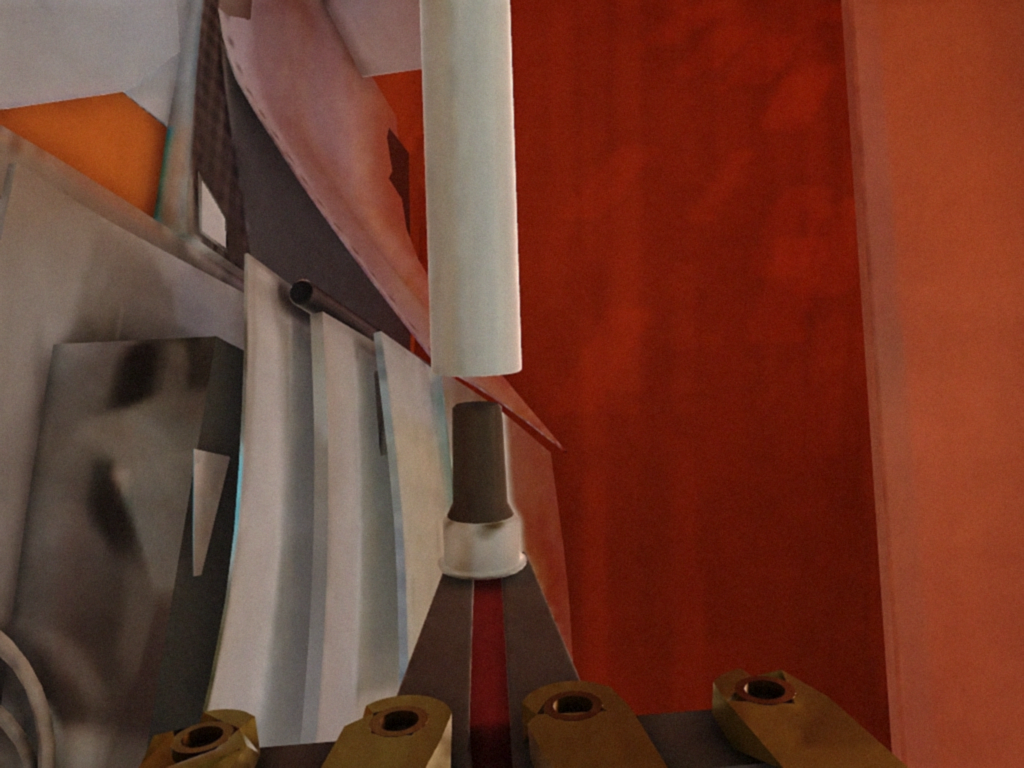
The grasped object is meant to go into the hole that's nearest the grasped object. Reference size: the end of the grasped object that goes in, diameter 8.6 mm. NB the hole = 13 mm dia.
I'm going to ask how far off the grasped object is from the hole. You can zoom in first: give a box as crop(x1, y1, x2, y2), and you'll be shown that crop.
crop(360, 320, 670, 630)
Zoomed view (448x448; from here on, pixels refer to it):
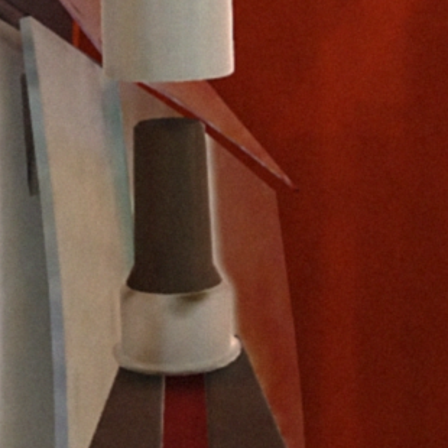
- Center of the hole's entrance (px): (168, 73)
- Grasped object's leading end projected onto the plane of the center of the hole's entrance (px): (166, 75)

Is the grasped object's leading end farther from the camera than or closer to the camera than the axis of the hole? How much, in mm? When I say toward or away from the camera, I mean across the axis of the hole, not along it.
Closer, 2 mm
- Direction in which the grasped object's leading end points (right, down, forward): [-0.03, -0.99, -0.12]

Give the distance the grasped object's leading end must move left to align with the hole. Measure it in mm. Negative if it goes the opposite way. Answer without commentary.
0
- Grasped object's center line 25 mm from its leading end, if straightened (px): (177, 333)
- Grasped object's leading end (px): (168, 121)
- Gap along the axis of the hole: 5 mm
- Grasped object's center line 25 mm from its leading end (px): (176, 333)
